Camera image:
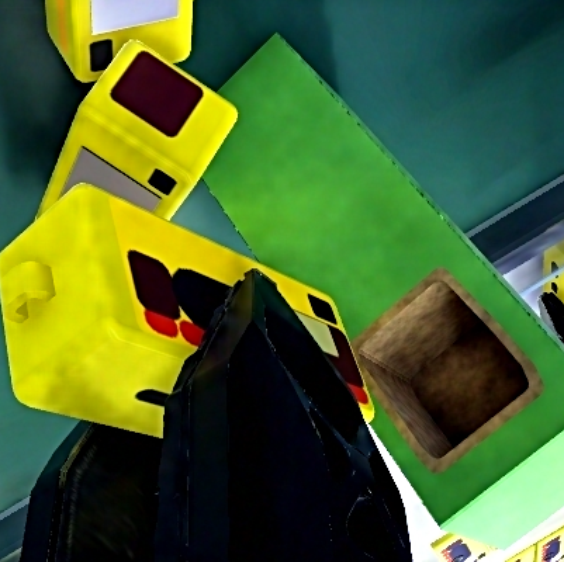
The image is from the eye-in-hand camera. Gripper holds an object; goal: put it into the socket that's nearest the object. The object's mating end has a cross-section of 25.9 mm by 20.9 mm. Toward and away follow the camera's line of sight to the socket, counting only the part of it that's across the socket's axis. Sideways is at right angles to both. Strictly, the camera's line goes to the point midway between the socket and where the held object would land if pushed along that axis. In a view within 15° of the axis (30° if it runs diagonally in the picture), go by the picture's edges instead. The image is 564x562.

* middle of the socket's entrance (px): (439, 366)
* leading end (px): (313, 382)
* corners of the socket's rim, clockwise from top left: (353, 351), (443, 274), (536, 382), (433, 464)
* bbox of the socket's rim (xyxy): [353, 274, 536, 464]
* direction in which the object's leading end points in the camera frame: [0.67, 0.28, 0.68]
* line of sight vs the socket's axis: 26°
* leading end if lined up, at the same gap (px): (391, 334)
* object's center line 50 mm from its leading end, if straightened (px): (137, 293)
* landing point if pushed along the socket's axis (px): (366, 408)
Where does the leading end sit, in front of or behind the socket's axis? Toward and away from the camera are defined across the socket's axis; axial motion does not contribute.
behind
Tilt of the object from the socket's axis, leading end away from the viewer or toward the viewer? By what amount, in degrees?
toward, 5°
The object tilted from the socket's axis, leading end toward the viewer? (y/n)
yes
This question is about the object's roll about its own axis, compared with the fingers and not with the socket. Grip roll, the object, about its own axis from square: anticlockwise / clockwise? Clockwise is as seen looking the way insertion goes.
anticlockwise
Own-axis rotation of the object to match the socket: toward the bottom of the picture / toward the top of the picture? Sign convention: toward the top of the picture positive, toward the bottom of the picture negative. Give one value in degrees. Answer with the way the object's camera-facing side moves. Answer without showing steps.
13
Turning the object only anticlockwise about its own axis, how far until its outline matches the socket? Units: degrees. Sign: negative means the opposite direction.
13
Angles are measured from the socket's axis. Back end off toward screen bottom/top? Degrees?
Toward screen bottom, 5°
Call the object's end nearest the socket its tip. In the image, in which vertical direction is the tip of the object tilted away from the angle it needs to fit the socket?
Up
